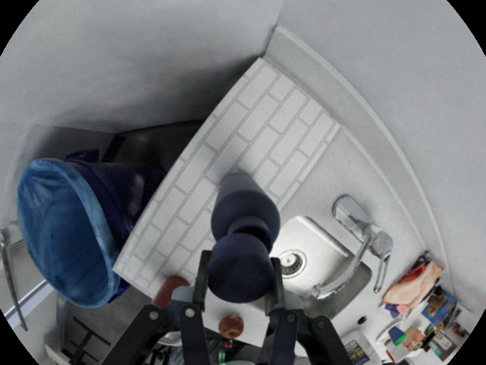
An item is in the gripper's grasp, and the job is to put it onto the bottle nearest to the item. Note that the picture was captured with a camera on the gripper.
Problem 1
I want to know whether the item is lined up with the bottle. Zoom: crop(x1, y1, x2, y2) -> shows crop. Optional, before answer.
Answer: crop(180, 190, 290, 300)
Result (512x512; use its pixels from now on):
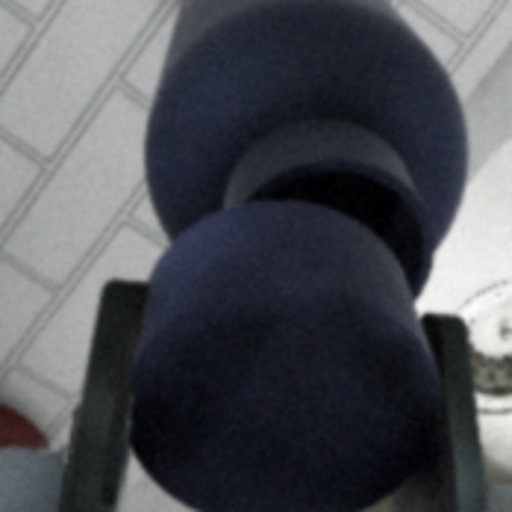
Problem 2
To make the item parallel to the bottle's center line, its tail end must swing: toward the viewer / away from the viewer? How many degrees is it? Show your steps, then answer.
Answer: If it were straight, the item would be seen about 32° from end-on
It's seen about 33° from end-on
Its tail end leans 33 - 32 = 1° away from the viewer, so its leading end points toward the viewer
So: 1° toward
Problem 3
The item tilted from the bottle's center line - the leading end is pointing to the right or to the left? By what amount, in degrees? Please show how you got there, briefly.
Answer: Leading end at (276, 317)
20 mm back along its center line: (281, 393)
If it were straight, that would be at (284, 391)
The difference has a component of 2.8 px to the left
At about 7.27 px/mm, that's 2.8 / 7.27 = 0.4 mm
Its tail end leans asin(0.4 / 20) = 1° that way, so its leading end points to the right
So: 1° right
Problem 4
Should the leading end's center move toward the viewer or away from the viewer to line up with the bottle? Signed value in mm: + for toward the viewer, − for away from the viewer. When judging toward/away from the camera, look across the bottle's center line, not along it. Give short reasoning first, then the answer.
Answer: Leading end at (276, 317), bottle at (330, 258)
Gap along the axis ≈ 13.3 mm
Pushed straight on, it lands at (272, 277)
Its miss has a component of 9.0 px away from the viewer
Scale that way ≈ 5.06 px/mm
Offset = 9.0 / 5.06 = 1.8 mm
So: 1.8
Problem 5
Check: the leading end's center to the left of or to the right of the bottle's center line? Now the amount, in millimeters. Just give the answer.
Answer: 10.3 mm left
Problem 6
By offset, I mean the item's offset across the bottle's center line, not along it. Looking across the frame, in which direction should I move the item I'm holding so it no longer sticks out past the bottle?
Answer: To the right.
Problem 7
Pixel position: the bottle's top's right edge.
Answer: (435, 239)
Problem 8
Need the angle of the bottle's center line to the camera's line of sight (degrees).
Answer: 29
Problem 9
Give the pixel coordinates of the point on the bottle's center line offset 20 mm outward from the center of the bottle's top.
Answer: (345, 319)
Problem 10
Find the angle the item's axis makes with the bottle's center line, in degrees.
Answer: 1
